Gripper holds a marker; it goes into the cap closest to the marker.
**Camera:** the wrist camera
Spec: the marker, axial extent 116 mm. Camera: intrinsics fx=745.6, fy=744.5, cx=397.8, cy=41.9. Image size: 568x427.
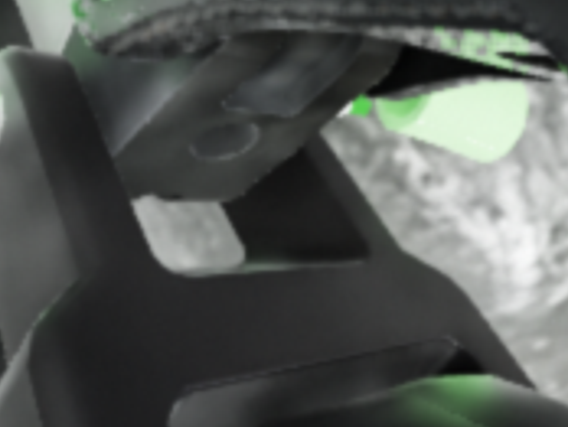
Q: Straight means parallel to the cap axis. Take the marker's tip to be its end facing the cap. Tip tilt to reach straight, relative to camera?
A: 10° toward the camera.
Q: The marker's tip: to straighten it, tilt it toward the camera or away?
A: Toward, by 10°.
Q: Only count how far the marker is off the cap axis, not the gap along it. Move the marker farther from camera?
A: No
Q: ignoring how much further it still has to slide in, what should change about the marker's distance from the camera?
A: make it closer
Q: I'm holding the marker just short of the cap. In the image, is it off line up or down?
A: down
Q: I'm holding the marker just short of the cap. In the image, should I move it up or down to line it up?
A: up
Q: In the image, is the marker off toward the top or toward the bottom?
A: Bottom
